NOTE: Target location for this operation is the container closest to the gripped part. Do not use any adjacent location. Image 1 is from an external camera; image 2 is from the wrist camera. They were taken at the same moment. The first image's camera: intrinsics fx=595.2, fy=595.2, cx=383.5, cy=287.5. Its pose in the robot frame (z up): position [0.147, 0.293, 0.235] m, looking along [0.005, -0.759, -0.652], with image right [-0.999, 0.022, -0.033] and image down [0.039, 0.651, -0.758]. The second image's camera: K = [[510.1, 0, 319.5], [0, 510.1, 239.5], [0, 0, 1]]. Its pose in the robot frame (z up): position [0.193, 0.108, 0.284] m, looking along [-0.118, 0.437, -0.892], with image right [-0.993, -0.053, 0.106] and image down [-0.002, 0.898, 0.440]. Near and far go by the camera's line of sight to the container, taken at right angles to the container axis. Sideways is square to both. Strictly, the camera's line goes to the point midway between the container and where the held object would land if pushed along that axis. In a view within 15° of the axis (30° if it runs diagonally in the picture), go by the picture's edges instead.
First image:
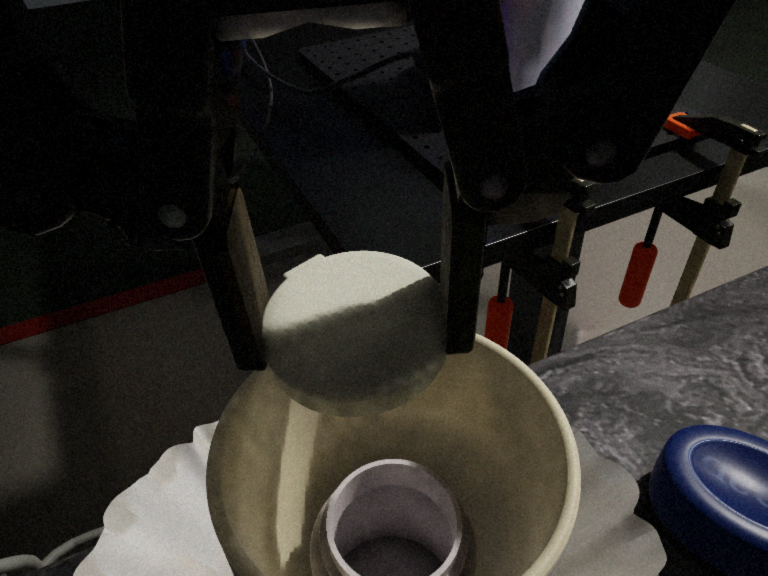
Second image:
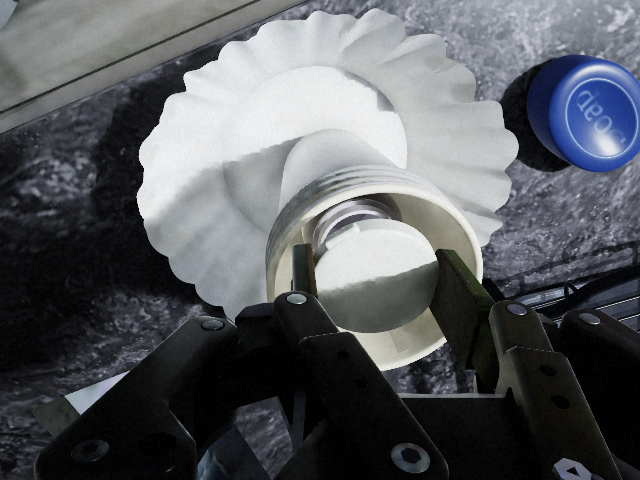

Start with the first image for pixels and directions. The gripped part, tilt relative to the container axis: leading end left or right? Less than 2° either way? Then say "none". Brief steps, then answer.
Leading end at (357, 336)
10 mm back along its center line: (353, 309)
If it were straight, that would be at (355, 305)
The difference has a component of 2.1 px left
At about 4.46 px/mm, that's 2.1 / 4.46 = 0.5 mm
Its back end leans asin(0.5 / 10) = 3° that way, so its leading end points right
Final answer: right

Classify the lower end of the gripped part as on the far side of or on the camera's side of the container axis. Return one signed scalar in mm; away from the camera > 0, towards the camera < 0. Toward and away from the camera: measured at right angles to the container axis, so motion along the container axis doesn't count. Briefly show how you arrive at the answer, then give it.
The first image: leading end at (357, 336), container at (392, 441)
The second image: leading end at (372, 272), container at (377, 288)
Let g be the gap along the axis, d the offset away from the first image's camera, and s the offset to the right in the first image
s ≈ -6.5 mm
In the first image it looks 24.3 mm out along the axis: 0.57 g + 0.82 d + 0.03 s = 24.3
In the second image it looks -5.6 mm out along the axis: 0.56 g - 0.77 d + 0.31 s = -5.6
Solving: g = 17.7 mm, d = 17.5 mm
Final answer: 17.5

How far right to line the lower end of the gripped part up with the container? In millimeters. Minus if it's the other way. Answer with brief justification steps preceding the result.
Leading end at (357, 336), container at (392, 441)
Gap along the axis ≈ 17.8 mm
Pushed straight in, it lands at (362, 385)
Its miss has a component of 26.6 px left
Scale that way ≈ 4.09 px/mm
Offset = 26.6 / 4.09 = 6.5 mm
Final answer: 6.5

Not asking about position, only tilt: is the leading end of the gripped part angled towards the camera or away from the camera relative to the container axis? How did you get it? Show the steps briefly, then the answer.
Leading end at (357, 336)
10 mm back along its center line: (353, 309)
If it were straight, that would be at (355, 305)
The difference has a component of 3.8 px towards the camera
At about 3.0 px/mm, that's 3.8 / 3.0 = 1.3 mm
Its back end leans asin(1.3 / 10) = 7° that way, so its leading end points away from the camera
Final answer: away
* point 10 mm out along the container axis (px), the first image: (391, 415)
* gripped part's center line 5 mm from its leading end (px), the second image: (374, 281)
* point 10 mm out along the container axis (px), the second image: (382, 302)
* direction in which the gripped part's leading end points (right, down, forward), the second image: [-0.06, -0.55, 0.83]
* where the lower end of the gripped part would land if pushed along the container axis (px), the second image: (363, 248)
